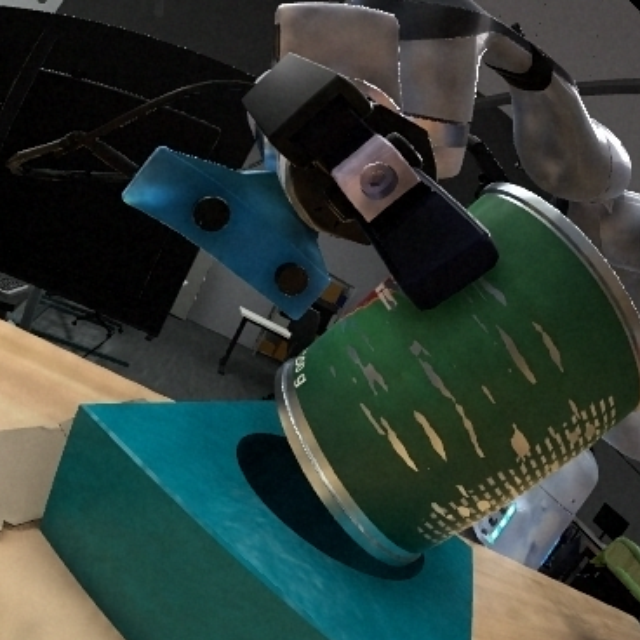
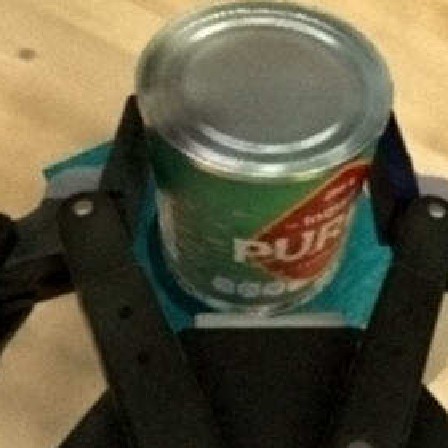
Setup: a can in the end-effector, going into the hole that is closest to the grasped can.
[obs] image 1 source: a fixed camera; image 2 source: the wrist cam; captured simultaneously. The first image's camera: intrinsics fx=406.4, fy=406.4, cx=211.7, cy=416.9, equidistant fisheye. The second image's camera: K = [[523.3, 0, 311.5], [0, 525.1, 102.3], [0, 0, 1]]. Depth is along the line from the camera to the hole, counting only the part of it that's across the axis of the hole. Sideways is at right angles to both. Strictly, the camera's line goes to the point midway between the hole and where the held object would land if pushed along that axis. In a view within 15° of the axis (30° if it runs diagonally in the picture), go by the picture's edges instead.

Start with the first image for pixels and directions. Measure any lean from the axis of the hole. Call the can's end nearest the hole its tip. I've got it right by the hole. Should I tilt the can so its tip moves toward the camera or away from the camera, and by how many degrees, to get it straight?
Tip toward the camera, 6°

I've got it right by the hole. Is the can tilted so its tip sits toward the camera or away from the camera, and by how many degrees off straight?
Tip away from the camera, 6°

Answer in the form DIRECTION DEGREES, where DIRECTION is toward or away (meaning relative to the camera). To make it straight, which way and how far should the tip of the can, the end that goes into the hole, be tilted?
toward 6

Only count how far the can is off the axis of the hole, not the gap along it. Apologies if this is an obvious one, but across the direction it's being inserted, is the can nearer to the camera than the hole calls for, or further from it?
nearer

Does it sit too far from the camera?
No.

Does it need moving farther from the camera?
Yes.

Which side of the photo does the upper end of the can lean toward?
The right.

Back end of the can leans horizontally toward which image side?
Right

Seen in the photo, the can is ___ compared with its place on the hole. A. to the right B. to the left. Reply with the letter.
B

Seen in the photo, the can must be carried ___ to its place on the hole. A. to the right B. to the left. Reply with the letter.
A
